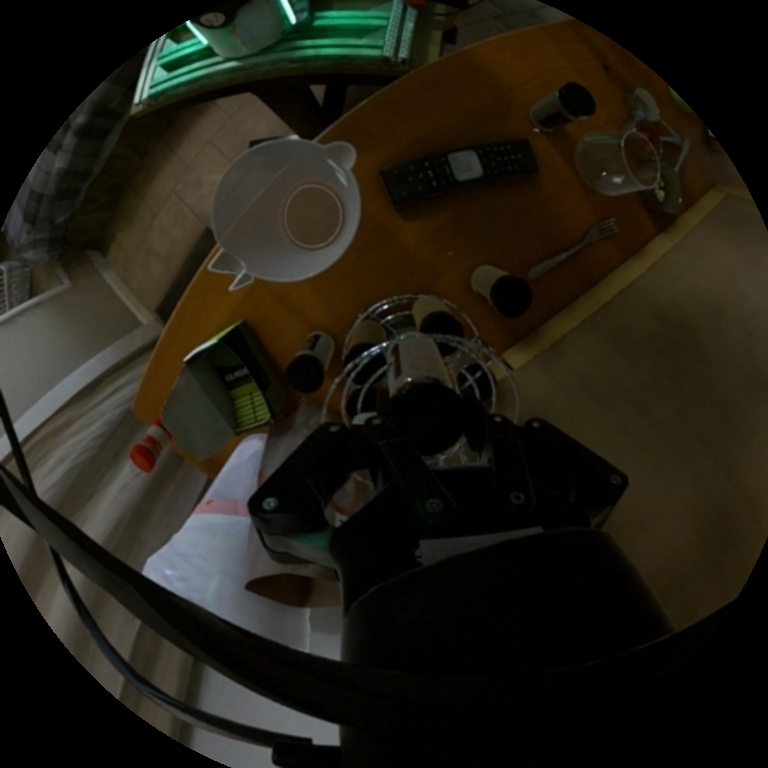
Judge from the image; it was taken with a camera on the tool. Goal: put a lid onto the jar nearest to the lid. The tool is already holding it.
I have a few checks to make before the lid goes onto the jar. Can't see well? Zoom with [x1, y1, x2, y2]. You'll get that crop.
[370, 340, 510, 480]
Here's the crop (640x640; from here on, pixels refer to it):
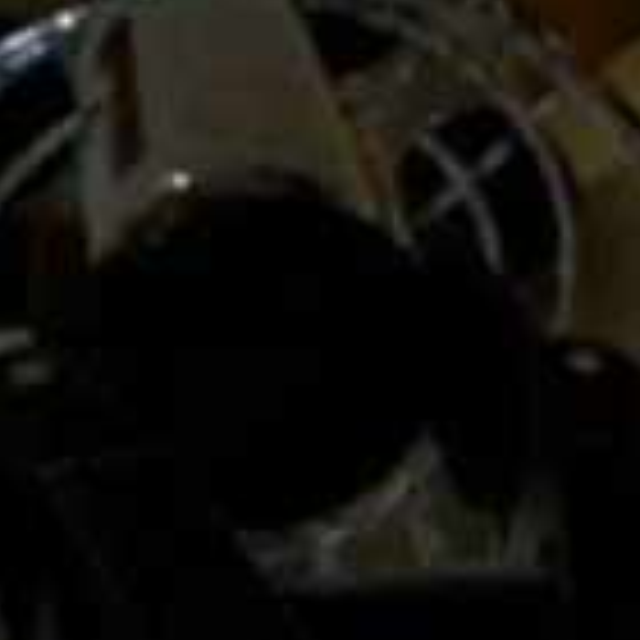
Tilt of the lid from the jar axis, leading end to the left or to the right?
Left
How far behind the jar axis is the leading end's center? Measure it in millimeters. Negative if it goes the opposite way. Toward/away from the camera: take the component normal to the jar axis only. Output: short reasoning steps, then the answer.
Leading end at (252, 336), jar at (242, 298)
Gap along the axis ≈ 7.9 mm
Pushed straight on, it lands at (245, 300)
Its miss has a component of 2.8 px away from the viewer
Scale that way ≈ 5.98 px/mm
Offset = 2.8 / 5.98 = 0.5 mm
So: 0.5
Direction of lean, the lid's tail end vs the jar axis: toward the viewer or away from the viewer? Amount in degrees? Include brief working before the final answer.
Leading end at (252, 336)
10 mm back along its center line: (263, 367)
If it were straight, that would be at (262, 384)
The difference has a component of 14.8 px toward the viewer
At about 6.22 px/mm, that's 14.8 / 6.22 = 2.4 mm
Its tail end leans asin(2.4 / 10) = 14° that way, so its leading end points away from the viewer
So: Toward, 14°
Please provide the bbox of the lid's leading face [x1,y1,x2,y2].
[78, 168, 420, 487]
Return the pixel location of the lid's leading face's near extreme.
(216, 173)
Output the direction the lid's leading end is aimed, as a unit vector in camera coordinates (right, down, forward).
[0.00, -0.29, 0.96]
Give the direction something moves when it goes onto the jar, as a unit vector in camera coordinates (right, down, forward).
[0.00, -0.52, 0.86]
